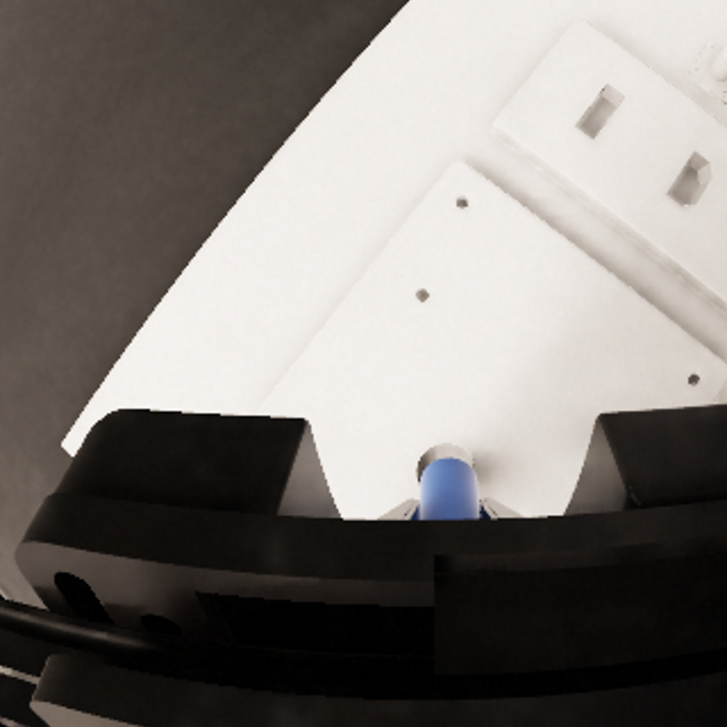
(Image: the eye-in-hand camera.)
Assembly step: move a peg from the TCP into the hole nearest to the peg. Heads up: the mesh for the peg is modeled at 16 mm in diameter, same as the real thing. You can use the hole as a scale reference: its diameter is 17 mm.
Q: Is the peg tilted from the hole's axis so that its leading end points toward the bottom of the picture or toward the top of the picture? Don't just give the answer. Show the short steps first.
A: Leading end at x=448, y=481
20 mm back along its center line: x=449, y=516
If it were straight, that would be at x=450, y=497
The difference has a component of 19.1 px toward the bottom of the picture
At about 3.68 px/mm, that's 19.1 / 3.68 = 5.2 mm
Its back end leans asin(5.2 / 20) = 15° that way, so its leading end points toward the top of the picture
Final answer: up

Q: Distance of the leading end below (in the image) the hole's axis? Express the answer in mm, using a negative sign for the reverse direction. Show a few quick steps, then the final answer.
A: Leading end at x=448, y=481, hole at x=446, y=472
Gap along the axis ≈ 5.4 mm
Pushed straight in, it lands at x=448, y=477
Its miss has a component of 5.5 px toward the bottom of the picture
Scale that way ≈ 3.27 px/mm
Offset = 5.5 / 3.27 = 1.7 mm
Final answer: 1.7

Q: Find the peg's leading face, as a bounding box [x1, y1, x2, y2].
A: [420, 456, 477, 505]

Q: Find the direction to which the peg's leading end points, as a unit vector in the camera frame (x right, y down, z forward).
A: [0.00, -0.10, 0.99]
